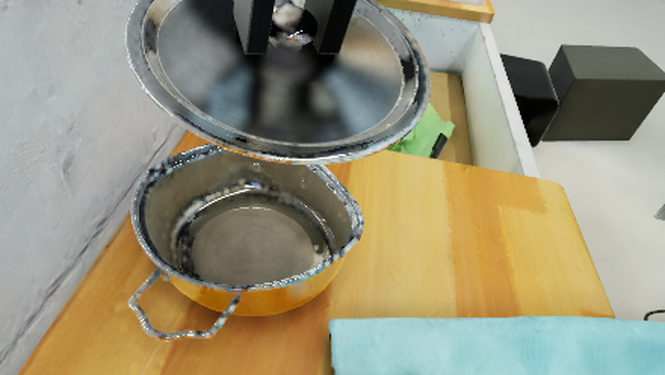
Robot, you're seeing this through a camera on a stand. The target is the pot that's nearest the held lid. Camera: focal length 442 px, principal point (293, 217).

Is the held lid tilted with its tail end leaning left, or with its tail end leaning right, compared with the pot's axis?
Right
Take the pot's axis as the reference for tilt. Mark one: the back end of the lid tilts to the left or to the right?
right
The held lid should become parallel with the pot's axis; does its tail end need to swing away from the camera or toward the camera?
Away
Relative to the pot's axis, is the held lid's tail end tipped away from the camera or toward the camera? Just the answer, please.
Toward
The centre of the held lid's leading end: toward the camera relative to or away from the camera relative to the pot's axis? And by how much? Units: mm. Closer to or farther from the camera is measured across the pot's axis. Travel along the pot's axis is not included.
Toward, 6.1 mm
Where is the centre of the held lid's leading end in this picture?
(284, 52)
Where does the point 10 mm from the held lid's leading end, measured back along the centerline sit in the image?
(290, 25)
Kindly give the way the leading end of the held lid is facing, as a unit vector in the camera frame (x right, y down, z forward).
[-0.18, 0.54, 0.82]
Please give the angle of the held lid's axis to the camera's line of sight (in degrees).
54 degrees
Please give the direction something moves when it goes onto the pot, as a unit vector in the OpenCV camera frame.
[-0.09, 0.72, 0.69]
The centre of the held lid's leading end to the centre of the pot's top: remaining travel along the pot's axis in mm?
73.0 mm
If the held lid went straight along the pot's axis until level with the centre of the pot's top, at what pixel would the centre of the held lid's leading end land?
(272, 212)
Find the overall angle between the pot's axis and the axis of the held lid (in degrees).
14 degrees
